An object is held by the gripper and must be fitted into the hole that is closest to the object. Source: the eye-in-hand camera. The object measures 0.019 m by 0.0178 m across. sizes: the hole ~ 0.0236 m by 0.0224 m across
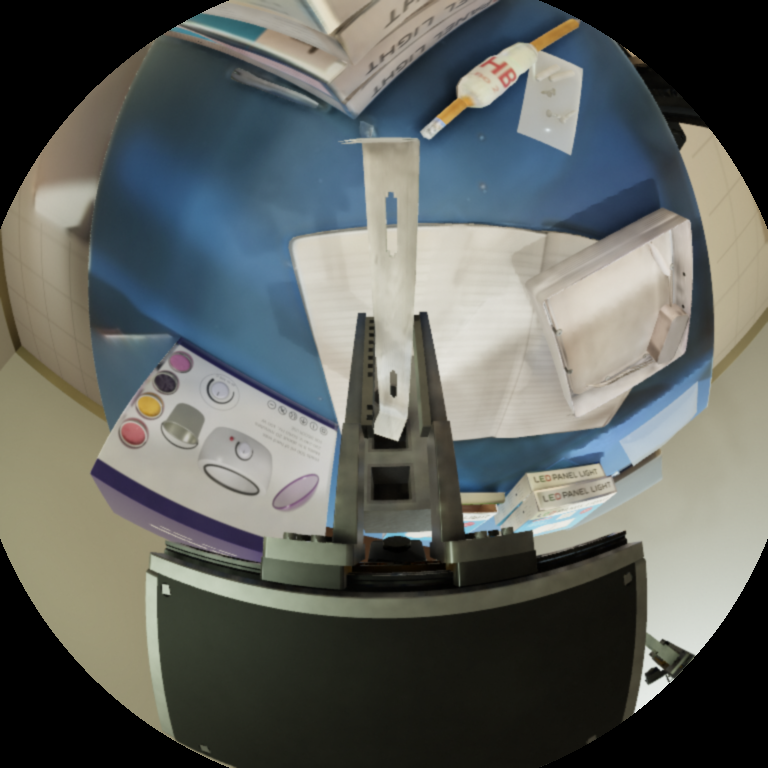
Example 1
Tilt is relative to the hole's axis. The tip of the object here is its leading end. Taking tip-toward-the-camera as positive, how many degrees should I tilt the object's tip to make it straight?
8 degrees
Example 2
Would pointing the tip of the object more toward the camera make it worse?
No
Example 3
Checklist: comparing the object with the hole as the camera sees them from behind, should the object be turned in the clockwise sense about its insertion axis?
No
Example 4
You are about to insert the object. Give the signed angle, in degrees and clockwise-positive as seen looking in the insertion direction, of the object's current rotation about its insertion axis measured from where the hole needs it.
+22°
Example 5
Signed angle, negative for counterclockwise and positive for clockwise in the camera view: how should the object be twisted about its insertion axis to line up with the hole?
-22°
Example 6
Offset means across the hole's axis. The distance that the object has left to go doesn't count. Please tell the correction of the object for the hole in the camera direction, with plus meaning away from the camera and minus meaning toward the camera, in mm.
-2.7 mm
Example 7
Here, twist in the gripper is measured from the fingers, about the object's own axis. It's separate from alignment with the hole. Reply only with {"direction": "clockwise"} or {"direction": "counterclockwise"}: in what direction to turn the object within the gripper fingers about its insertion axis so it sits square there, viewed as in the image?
{"direction": "counterclockwise"}
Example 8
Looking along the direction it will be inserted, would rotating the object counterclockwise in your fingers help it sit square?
Yes
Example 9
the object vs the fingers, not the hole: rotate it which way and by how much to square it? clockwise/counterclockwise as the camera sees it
counterclockwise, 21°
